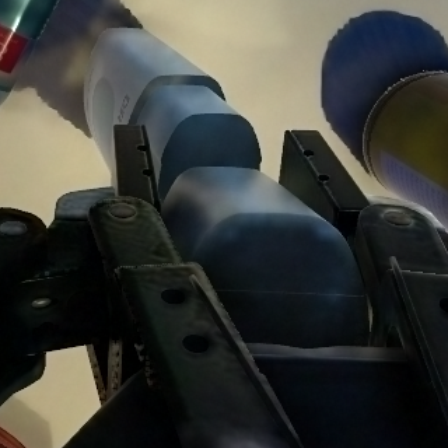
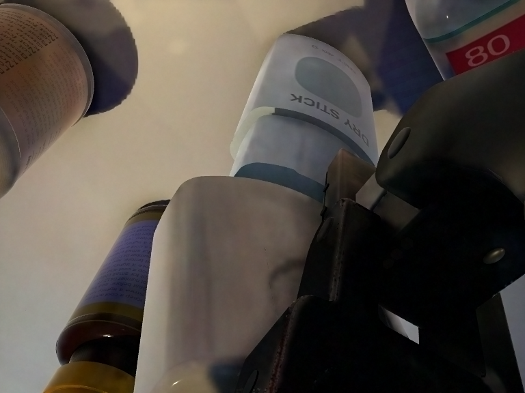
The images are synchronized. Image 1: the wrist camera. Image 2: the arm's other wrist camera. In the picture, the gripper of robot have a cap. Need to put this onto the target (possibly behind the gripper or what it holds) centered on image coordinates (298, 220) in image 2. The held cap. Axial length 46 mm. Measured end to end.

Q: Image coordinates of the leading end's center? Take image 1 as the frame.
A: [219, 273]
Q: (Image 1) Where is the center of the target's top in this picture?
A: [208, 195]
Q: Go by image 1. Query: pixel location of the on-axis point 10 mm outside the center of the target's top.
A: [222, 213]
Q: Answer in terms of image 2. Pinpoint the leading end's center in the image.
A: [264, 247]
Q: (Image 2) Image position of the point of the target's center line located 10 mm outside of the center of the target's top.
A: [295, 245]
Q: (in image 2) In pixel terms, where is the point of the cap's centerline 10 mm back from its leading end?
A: [270, 279]
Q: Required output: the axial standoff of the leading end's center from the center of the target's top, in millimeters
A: 20
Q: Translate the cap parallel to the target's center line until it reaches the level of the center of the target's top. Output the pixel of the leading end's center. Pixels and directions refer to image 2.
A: [275, 194]
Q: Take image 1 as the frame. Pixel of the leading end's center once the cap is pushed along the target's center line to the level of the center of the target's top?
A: [191, 231]
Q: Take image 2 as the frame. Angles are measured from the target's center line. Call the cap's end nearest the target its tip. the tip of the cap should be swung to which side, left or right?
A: right
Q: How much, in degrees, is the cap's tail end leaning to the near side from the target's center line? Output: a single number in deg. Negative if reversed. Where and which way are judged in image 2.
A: +4
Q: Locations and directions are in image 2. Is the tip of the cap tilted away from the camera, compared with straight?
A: Yes
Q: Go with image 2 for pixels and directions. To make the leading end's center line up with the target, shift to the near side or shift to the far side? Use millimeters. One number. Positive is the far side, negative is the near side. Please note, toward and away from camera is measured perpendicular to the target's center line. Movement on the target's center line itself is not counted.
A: +7
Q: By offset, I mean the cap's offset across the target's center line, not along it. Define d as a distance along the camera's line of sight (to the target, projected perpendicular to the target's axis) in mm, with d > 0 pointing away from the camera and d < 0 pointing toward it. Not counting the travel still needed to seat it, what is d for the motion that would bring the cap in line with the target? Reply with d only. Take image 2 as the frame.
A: 7
